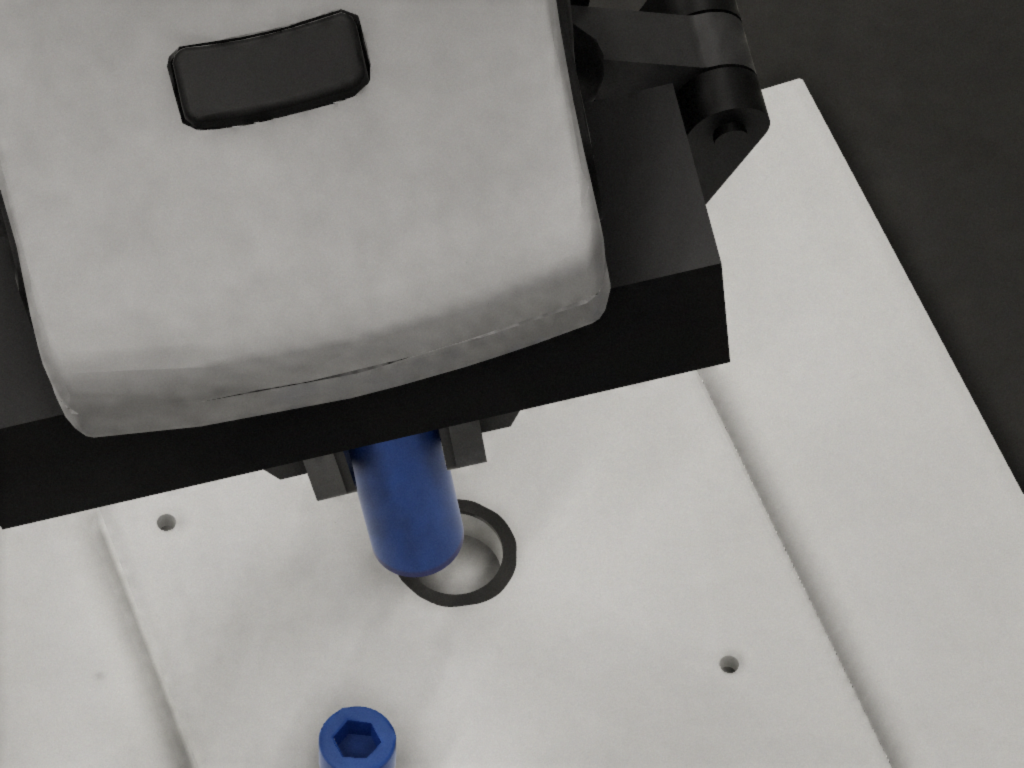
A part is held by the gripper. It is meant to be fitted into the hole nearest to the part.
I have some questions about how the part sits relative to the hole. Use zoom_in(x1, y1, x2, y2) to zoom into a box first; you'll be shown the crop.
zoom_in(230, 390, 540, 700)
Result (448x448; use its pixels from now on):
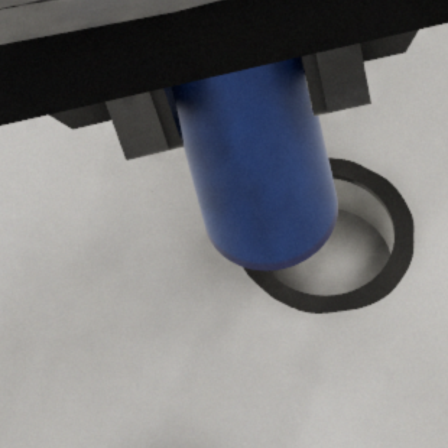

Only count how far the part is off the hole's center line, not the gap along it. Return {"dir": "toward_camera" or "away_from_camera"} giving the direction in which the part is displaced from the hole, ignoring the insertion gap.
{"dir": "toward_camera"}

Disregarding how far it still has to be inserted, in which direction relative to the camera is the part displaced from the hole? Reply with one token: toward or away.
toward

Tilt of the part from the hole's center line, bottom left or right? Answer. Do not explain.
Right

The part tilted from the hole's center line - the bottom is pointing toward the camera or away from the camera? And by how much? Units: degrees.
Away, 1°
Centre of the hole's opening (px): [324, 234]
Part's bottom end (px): [271, 213]
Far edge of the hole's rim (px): [326, 173]
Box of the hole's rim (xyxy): [254, 173, 394, 295]
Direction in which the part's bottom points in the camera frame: [0.10, 0.52, 0.85]

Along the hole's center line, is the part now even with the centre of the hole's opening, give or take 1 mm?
No
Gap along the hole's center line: 15.5 mm
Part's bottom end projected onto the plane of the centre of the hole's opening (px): [270, 276]
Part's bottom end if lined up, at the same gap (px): [326, 170]
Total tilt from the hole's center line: 8°
